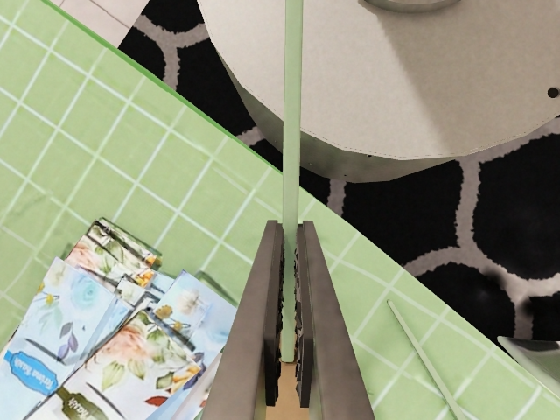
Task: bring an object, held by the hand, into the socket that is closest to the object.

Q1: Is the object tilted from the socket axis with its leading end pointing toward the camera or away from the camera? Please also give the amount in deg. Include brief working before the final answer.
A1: Leading end at (287,357)
50 mm back along its center line: (288,286)
If it were straight, that would be at (278,290)
The difference has a component of 2.4 px away from the camera
At about 1.77 px/mm, that's 2.4 / 1.77 = 1.4 mm
Its back end leans asin(1.4 / 50) = 2° that way, so its leading end points toward the camera
Answer: toward, 2 degrees
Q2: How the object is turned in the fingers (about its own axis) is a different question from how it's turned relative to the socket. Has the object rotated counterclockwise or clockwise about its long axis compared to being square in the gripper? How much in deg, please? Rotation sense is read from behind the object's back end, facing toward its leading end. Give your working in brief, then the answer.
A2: Across its leading end, its midline runs from (281,357) to (293,357)
Square in the fingers, that would run from (281,357) to (293,357)
So it's rolled about 0°
Answer: 0 degrees
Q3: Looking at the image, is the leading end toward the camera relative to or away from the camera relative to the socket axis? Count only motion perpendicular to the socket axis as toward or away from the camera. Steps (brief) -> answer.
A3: Leading end at (287,357), socket at (288,355)
Gap along the axis ≈ 2.7 mm
Pushed straight in, it lands at (287,360)
Its miss has a component of 4.8 px toward the camera
Scale that way ≈ 1.88 px/mm
Offset = 4.8 / 1.88 = 2.6 mm
Answer: toward
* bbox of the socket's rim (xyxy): [280, 348, 296, 362]
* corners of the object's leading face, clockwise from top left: (281,351), (293,352), (293,363), (281,362)
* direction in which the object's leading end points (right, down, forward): [0.00, 0.89, 0.45]
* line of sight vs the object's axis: 32 degrees
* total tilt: 6 degrees
